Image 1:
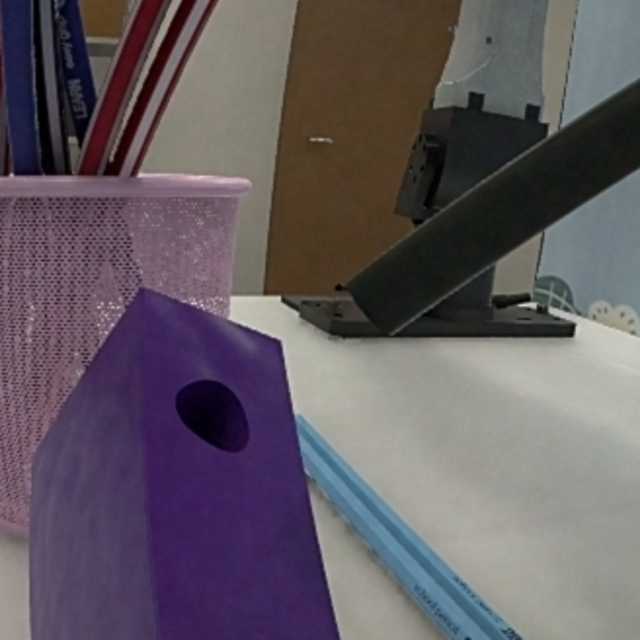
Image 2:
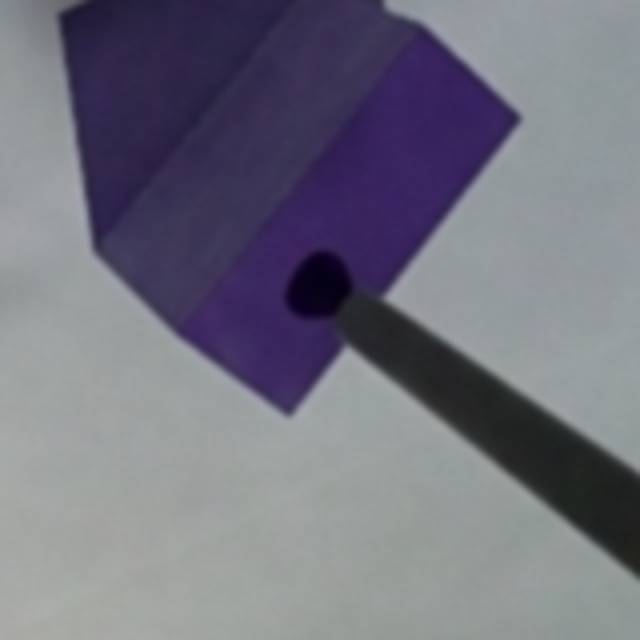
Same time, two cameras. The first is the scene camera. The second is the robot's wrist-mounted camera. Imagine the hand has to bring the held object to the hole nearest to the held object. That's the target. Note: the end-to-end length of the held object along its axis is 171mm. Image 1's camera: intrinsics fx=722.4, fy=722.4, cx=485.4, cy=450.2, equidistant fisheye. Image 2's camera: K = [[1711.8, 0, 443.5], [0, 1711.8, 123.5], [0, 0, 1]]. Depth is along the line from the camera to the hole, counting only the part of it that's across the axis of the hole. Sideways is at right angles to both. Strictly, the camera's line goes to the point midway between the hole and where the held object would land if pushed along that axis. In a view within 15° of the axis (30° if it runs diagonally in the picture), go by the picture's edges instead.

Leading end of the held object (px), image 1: (372, 303)
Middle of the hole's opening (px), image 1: (214, 414)
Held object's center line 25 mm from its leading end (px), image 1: (580, 158)
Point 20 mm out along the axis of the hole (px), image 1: (322, 301)
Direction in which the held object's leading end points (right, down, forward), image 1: [-0.81, 0.48, 0.34]
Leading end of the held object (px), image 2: (362, 319)
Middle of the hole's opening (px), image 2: (320, 286)
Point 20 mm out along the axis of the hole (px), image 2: (381, 333)
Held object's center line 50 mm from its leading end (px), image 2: (523, 438)
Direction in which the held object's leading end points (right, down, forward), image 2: [-0.36, -0.12, 0.93]
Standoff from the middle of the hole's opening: 22.2 mm
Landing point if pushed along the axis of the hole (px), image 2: (294, 268)
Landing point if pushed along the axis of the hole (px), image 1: (249, 423)
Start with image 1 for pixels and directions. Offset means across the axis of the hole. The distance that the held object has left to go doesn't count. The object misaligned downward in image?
Yes
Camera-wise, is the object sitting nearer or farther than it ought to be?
farther
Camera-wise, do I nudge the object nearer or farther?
nearer
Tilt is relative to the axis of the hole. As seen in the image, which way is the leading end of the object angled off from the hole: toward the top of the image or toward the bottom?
top
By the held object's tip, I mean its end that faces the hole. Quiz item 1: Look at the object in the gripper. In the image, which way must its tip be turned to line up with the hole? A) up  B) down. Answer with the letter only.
B
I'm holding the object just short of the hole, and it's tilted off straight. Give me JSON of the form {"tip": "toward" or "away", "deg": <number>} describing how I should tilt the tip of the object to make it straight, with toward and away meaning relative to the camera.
{"tip": "away", "deg": 5}
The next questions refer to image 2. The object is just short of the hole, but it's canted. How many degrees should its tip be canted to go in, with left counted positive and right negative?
+6°
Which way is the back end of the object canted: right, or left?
It's canted left.
